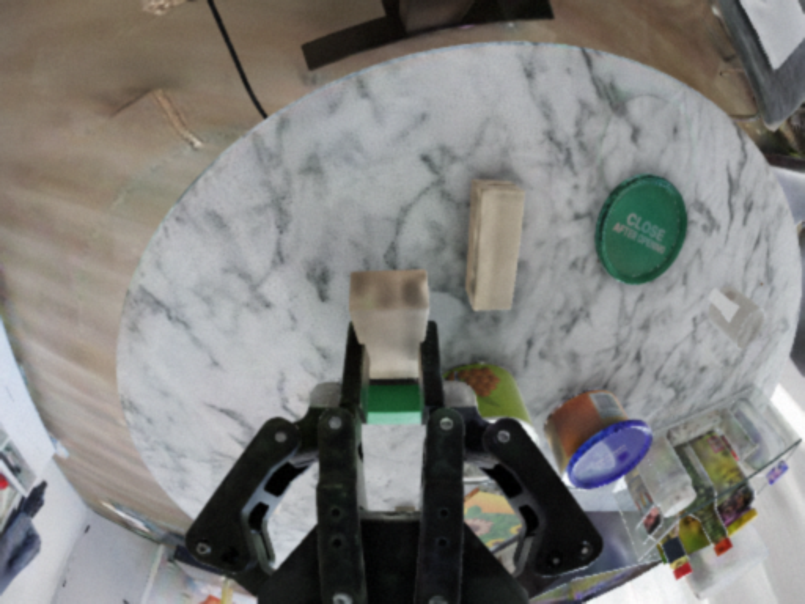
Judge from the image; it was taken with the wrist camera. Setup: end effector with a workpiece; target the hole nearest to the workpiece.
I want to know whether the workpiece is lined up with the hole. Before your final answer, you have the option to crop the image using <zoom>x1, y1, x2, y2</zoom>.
<zoom>300, 260, 460, 420</zoom>
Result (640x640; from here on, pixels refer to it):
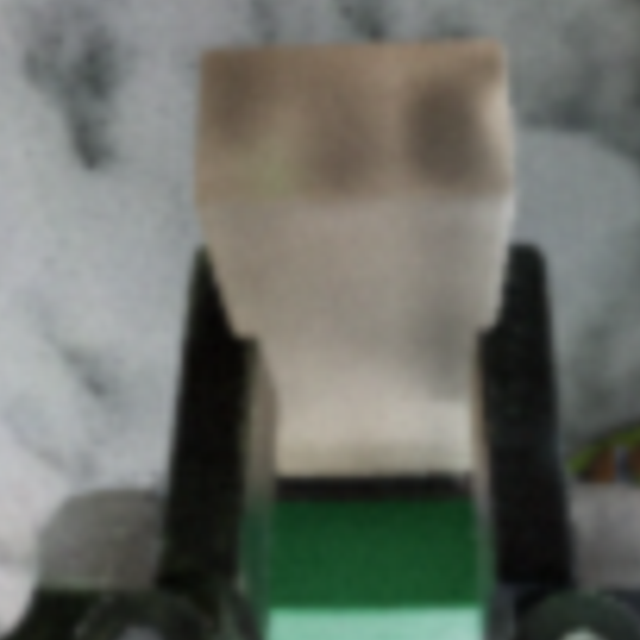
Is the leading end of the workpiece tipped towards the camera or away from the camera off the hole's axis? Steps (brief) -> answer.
Leading end at (374, 420)
50 mm back along its center line: (362, 254)
If it were straight, that would be at (361, 277)
The difference has a component of 23.0 px away from the camera
At about 9.81 px/mm, that's 23.0 / 9.81 = 2.3 mm
Its rear end leans asin(2.3 / 50) = 3° that way, so its leading end points towards the camera
Final answer: towards
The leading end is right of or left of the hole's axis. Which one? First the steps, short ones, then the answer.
Leading end at (374, 420), hole at (356, 422)
Gap along the axis ≈ 0.9 mm
Pushed straight in, it lands at (374, 422)
Its miss has a component of 17.9 px right
Scale that way ≈ 7.81 px/mm
Offset = 17.9 / 7.81 = 2.3 mm
Final answer: right
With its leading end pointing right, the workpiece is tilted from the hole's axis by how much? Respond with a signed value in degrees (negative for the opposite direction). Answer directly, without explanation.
0
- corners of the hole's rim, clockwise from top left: (250, 360), (462, 356), (466, 486), (248, 489)
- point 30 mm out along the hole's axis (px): (346, 348)
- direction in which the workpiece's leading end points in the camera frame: [0.00, 0.48, 0.88]
